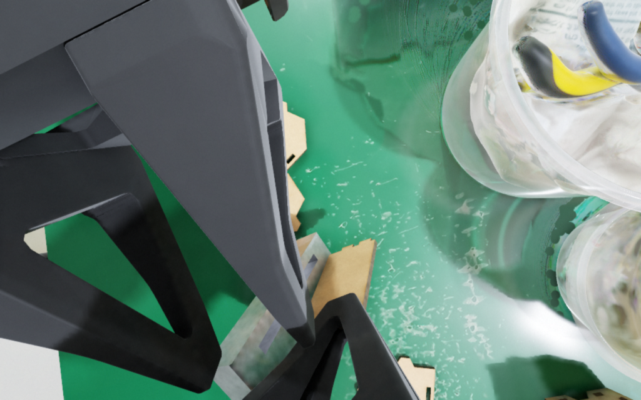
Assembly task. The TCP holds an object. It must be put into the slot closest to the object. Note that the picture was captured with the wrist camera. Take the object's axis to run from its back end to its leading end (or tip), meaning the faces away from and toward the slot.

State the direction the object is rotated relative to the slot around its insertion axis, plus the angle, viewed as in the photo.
counterclockwise, 2°
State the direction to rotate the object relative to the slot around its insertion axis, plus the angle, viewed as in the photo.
clockwise, 2°
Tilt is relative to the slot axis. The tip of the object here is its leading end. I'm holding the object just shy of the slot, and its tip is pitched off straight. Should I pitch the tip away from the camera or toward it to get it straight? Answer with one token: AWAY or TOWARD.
AWAY
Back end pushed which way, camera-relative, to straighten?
Toward the camera.
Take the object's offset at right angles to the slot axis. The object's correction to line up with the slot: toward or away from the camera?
Toward
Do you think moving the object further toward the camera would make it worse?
No
